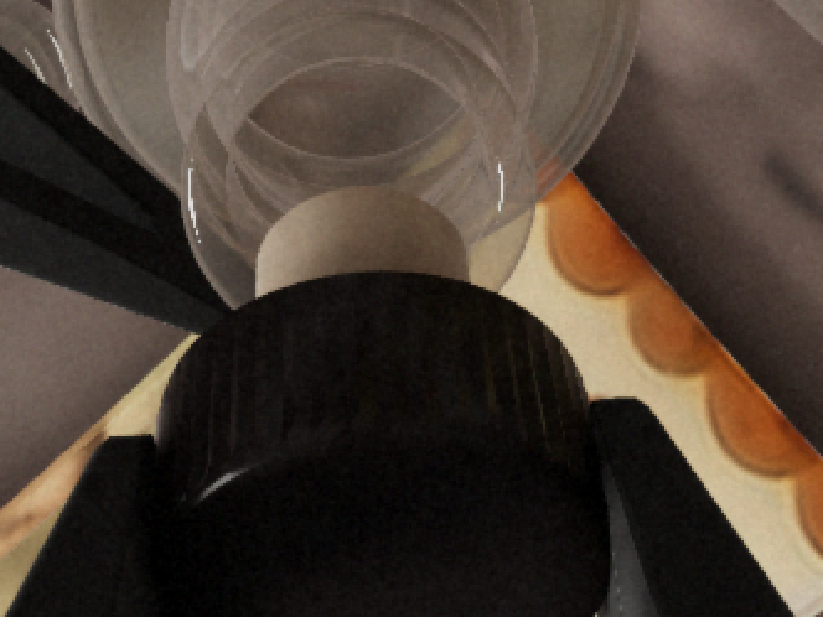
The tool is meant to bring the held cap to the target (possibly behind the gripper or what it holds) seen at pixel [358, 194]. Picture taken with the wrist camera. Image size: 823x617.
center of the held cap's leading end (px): (361, 256)

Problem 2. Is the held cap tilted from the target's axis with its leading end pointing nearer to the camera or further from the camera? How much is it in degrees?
24° nearer

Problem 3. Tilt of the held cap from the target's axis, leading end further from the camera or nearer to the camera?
nearer
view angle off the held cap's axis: 45°
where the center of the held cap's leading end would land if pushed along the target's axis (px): (357, 193)
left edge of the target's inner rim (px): (221, 201)
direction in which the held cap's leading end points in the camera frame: [-0.04, -0.58, 0.82]
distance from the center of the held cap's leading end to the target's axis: 0.2 mm
